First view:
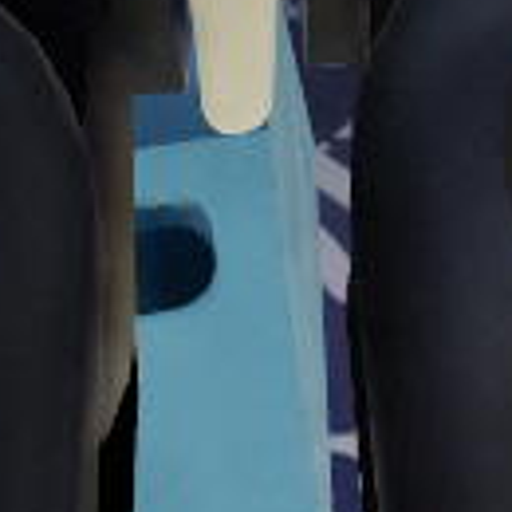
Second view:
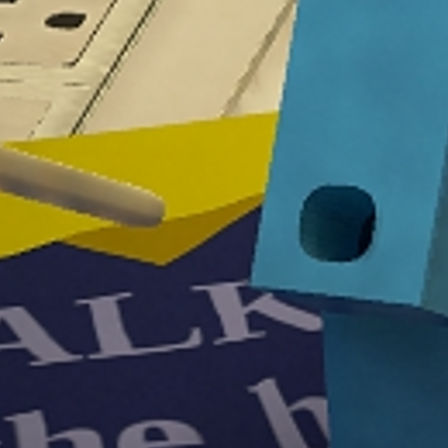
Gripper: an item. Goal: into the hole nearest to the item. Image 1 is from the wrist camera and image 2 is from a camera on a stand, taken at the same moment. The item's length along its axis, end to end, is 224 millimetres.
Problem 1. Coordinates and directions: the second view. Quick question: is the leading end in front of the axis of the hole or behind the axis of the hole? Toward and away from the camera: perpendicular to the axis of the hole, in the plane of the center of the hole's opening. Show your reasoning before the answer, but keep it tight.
Leading end at (151, 211), hole at (337, 223)
Gap along the axis ≈ 26.1 mm
Pushed straight in, it lands at (273, 254)
Its miss has a component of 49.3 px away from the viewer
Scale that way ≈ 8.65 px/mm
Offset = 49.3 / 8.65 = 5.7 mm
So: behind
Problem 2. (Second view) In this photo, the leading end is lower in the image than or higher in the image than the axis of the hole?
lower
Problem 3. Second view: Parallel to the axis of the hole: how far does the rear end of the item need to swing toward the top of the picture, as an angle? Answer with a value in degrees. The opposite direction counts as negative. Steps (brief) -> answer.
Leading end at (151, 211)
20 mm back along its center line: (49, 182)
If it were straight, that would be at (52, 176)
The difference has a component of 6.4 px toward the bottom of the picture
At about 10.48 px/mm, that's 6.4 / 10.48 = 0.6 mm
Its rear end leans asin(0.6 / 20) = 2° that way, so its leading end points toward the top of the picture
So: 2
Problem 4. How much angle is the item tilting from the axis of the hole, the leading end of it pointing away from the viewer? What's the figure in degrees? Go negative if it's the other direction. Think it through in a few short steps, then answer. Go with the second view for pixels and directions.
If it were straight, the item would be seen about 30° from end-on
It's seen about 30° from end-on
Its rear end leans 30 - 30 = 0°
So: 0
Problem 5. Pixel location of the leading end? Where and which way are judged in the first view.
(237, 109)
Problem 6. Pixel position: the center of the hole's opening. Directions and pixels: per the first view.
(152, 254)
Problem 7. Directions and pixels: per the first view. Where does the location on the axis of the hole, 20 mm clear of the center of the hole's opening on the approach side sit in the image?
(141, 204)
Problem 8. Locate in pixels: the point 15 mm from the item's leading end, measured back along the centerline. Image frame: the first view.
(235, 51)
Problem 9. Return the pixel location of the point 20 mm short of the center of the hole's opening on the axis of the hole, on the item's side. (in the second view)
(245, 190)
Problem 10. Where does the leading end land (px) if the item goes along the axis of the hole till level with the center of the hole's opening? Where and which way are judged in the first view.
(241, 183)
